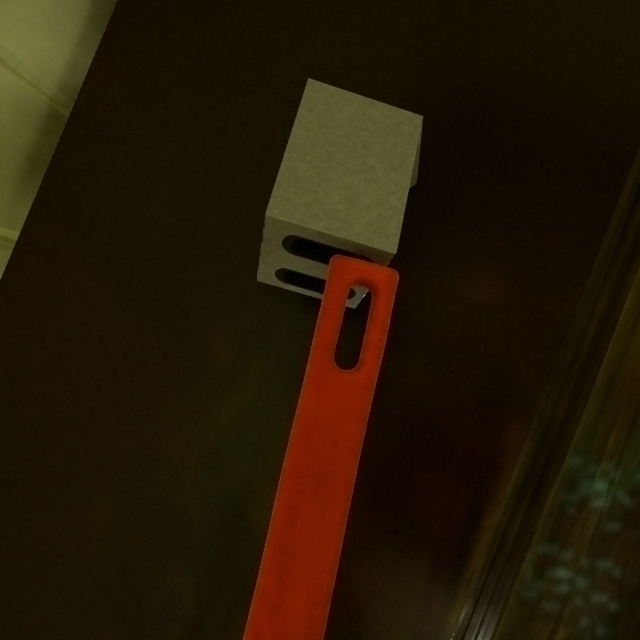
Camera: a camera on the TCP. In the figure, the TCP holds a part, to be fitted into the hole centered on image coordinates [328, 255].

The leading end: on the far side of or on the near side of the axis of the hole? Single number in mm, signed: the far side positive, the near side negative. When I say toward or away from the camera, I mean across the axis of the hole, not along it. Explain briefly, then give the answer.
Leading end at [366, 262], hole at [328, 255]
Gap along the axis ≈ 3.6 mm
Pushed straight in, it lands at [368, 251]
Its miss has a component of 12.8 px to the near side
Scale that way ≈ 1.57 px/mm
Offset = 12.8 / 1.57 = 8.2 mm
Answer: -8.2
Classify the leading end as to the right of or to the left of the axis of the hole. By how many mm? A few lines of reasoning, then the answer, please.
Leading end at [366, 262], hole at [328, 255]
Gap along the axis ≈ 3.6 mm
Pushed straight in, it lands at [368, 251]
Its miss has a component of 38.2 px right
Scale that way ≈ 3.22 px/mm
Offset = 38.2 / 3.22 = 11.9 mm
Answer: right, 11.9 mm
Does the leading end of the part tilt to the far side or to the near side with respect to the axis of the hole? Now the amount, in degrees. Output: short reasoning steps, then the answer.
Leading end at [366, 262]
50 mm back along its center line: [330, 428]
If it were straight, that would be at [330, 426]
The difference has a component of 3.7 px to the far side
At about 0.58 px/mm, that's 3.7 / 0.58 = 6.4 mm
Its rear end leans asin(6.4 / 50) = 7° that way, so its leading end points to the near side
Answer: near side, 7°
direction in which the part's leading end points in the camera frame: [0.22, -0.95, 0.23]
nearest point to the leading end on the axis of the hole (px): [325, 265]
